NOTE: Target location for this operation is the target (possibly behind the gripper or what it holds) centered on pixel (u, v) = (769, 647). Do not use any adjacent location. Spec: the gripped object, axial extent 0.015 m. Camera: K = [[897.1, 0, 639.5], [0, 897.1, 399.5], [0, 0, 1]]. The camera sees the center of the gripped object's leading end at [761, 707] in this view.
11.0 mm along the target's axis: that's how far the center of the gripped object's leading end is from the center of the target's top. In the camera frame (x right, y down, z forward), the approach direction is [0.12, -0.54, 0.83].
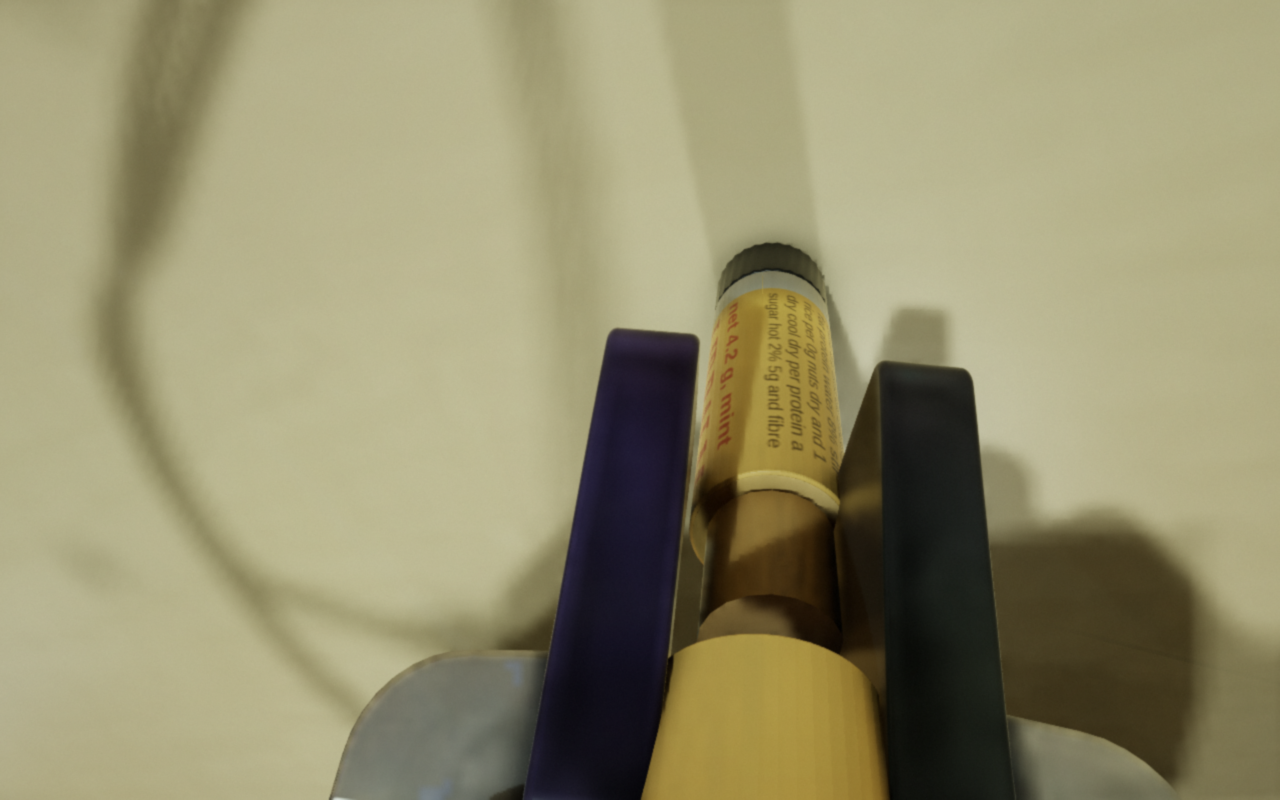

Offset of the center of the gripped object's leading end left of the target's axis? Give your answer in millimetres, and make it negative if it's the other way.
1
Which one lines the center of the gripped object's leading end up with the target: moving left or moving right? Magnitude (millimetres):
Right, 1 mm
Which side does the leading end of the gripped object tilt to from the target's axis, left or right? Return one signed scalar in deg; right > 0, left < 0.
0
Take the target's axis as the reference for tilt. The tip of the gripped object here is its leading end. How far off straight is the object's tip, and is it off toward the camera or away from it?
3°, toward the camera
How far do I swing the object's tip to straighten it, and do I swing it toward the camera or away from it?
3°, away from the camera
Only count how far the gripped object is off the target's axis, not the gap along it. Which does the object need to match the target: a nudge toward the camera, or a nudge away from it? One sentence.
It needs a nudge away from the camera.
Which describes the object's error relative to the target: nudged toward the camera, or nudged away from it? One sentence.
It's nudged toward the camera.
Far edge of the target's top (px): [769, 696]
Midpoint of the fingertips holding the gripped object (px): [771, 418]
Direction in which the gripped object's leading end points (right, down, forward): [0.13, -0.58, 0.80]
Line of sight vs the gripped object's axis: 54°
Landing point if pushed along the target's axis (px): [763, 587]
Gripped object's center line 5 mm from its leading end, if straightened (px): [761, 774]
